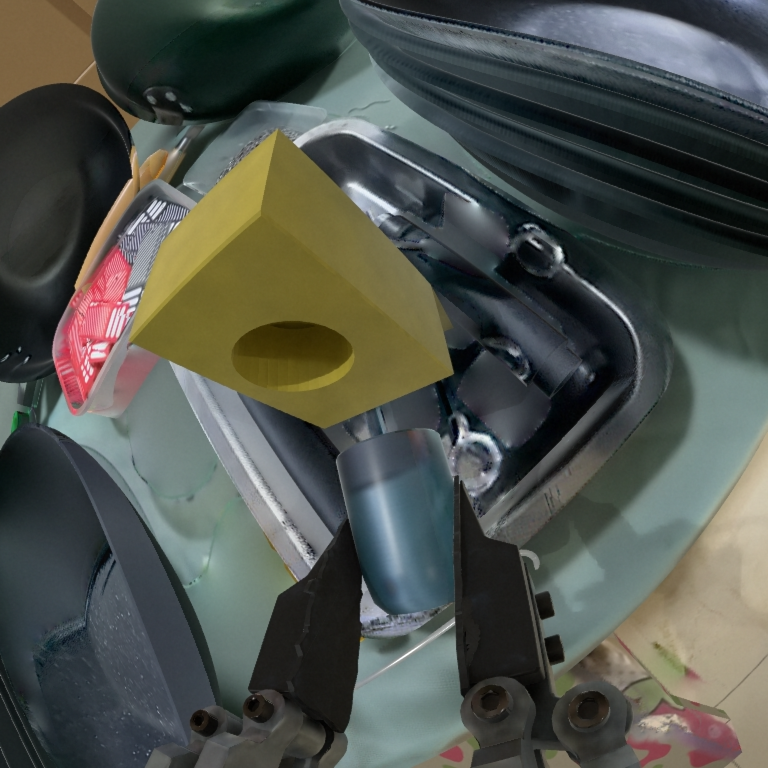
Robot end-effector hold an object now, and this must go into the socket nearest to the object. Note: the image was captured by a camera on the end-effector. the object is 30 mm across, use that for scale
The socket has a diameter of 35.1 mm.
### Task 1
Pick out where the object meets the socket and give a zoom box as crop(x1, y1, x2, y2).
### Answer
crop(20, 280, 460, 720)
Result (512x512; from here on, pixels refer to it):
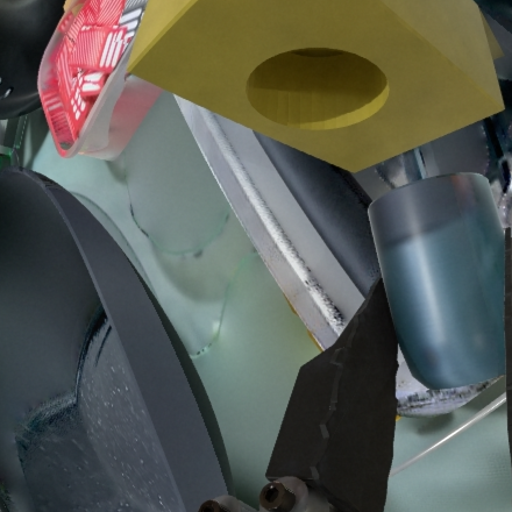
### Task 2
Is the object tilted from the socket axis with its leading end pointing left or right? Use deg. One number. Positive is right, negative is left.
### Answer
-7
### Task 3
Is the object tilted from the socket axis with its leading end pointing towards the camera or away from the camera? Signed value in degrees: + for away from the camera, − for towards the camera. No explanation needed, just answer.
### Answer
-5
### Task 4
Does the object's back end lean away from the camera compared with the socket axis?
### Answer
yes
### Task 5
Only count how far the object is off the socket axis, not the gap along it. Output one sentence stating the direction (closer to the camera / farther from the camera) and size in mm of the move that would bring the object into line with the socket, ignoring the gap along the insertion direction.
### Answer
Move it 11.3 mm closer to the camera.
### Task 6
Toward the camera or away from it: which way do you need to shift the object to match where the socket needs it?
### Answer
Toward
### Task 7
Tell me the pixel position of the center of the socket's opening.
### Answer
[317, 94]
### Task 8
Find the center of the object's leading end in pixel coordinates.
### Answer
[427, 195]
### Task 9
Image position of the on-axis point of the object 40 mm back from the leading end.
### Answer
[471, 357]
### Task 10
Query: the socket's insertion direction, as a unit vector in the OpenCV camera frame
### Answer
[-0.12, -0.86, 0.50]
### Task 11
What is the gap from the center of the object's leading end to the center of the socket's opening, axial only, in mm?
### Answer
24.0 mm
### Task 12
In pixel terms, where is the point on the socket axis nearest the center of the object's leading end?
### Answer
[318, 185]
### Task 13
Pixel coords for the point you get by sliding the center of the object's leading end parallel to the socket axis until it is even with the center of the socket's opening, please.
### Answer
[416, 111]
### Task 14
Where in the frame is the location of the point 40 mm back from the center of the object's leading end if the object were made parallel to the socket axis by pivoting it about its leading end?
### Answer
[450, 362]
